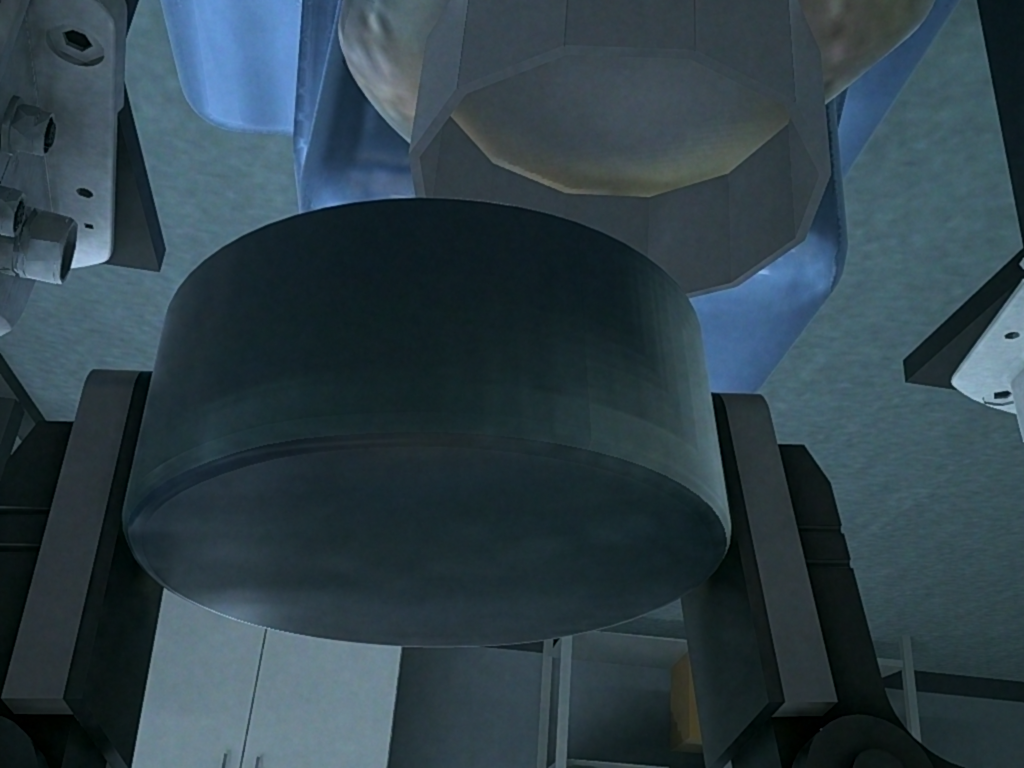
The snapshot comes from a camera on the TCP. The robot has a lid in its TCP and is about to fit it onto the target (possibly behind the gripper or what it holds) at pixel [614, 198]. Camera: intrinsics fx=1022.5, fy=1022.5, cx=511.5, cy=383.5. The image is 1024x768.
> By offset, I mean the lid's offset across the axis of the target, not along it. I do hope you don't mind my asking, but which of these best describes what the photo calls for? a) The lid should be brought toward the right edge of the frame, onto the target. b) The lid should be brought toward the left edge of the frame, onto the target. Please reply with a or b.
a
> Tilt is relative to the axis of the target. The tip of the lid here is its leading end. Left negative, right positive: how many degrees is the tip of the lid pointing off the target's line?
-5°
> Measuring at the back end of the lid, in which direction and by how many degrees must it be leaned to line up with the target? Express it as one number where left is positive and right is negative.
+5°
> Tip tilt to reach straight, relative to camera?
3° toward the camera.
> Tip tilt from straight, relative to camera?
3° away from the camera.
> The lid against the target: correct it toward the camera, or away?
away
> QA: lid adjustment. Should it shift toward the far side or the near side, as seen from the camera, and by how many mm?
Far side, 5 mm
